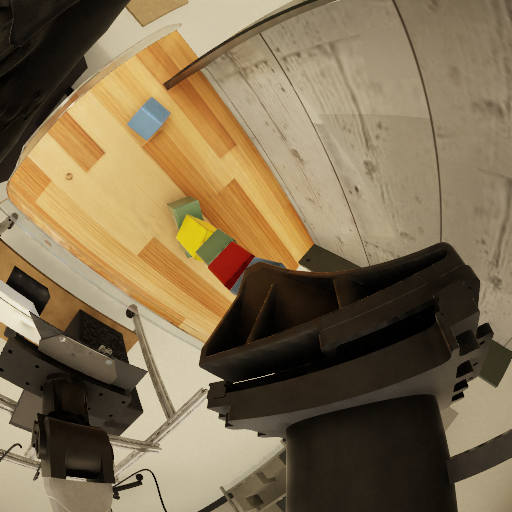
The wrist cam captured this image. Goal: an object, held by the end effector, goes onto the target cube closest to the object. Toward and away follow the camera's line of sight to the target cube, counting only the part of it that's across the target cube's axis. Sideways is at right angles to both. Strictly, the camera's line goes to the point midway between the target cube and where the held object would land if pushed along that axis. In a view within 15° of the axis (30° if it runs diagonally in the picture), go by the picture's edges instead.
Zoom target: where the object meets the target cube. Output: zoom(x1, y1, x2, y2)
zoom(200, 240, 300, 340)
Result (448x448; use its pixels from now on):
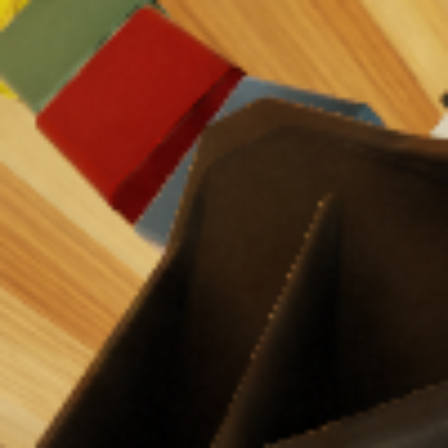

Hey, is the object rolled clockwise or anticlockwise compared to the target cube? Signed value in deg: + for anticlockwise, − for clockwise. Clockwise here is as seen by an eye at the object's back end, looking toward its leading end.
1

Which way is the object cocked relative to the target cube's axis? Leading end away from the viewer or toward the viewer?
away

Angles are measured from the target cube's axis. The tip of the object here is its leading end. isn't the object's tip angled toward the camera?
no

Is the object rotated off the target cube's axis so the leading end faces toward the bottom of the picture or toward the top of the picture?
down

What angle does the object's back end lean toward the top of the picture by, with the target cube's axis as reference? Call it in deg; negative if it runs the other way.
11

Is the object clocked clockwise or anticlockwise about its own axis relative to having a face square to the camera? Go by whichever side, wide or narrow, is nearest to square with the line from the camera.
clockwise
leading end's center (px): [246, 203]
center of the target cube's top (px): [220, 182]
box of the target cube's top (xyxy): [101, 59, 326, 293]
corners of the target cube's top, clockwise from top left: [236, 59], [326, 164], [205, 293], [101, 201]
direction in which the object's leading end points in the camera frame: [-0.56, -0.13, 0.82]
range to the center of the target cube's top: 18.1 cm
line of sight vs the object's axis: 37 degrees
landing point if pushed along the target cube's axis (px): [221, 182]
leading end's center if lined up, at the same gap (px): [245, 203]
